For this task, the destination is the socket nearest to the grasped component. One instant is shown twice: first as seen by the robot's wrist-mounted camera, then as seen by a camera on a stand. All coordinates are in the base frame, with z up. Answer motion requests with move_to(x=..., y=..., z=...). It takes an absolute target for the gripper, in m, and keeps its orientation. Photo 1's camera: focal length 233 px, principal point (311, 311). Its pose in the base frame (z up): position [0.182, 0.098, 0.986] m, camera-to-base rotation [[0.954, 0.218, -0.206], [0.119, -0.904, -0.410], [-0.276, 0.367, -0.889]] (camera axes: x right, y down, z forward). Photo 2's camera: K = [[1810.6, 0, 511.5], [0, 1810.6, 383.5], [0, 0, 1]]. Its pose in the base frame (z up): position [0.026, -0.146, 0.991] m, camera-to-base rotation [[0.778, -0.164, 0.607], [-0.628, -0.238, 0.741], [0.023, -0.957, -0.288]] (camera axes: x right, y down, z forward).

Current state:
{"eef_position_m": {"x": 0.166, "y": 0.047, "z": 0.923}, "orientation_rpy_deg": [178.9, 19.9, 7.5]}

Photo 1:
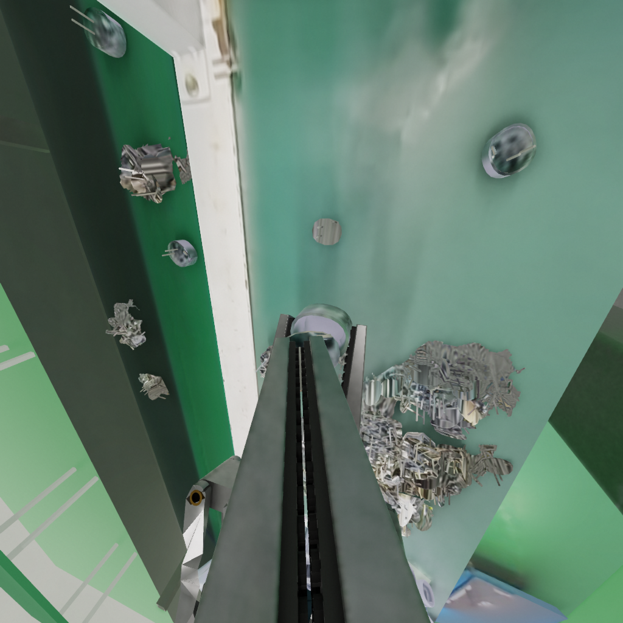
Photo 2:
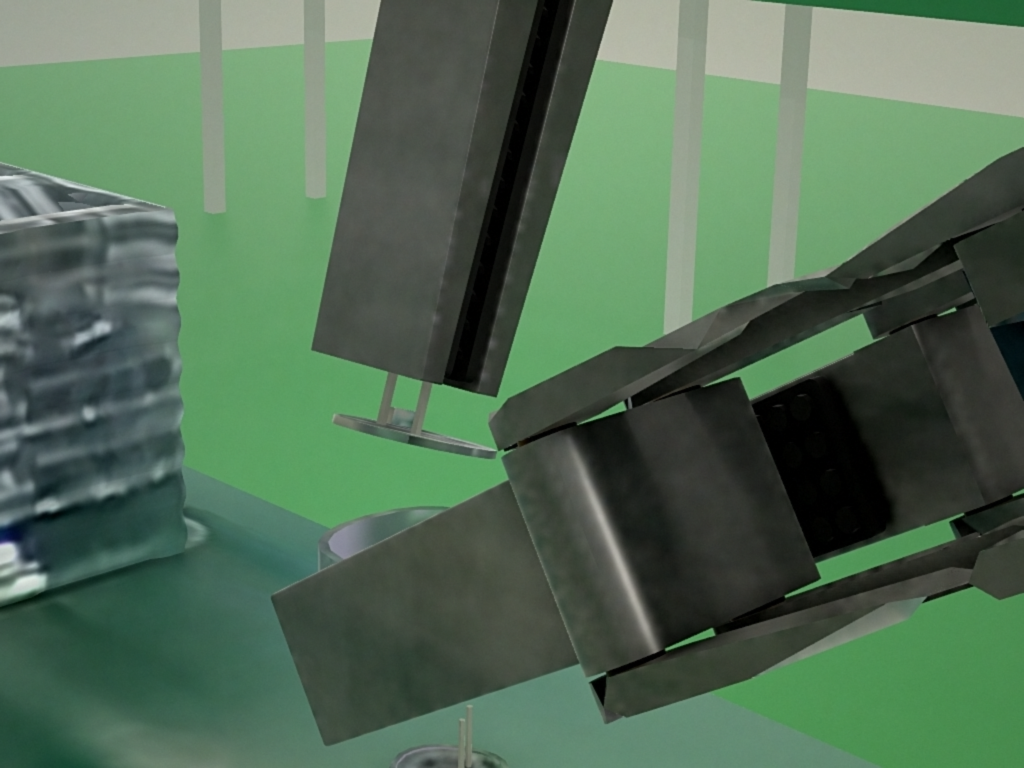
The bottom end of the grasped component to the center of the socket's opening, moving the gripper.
move_to(x=0.166, y=0.047, z=0.908)
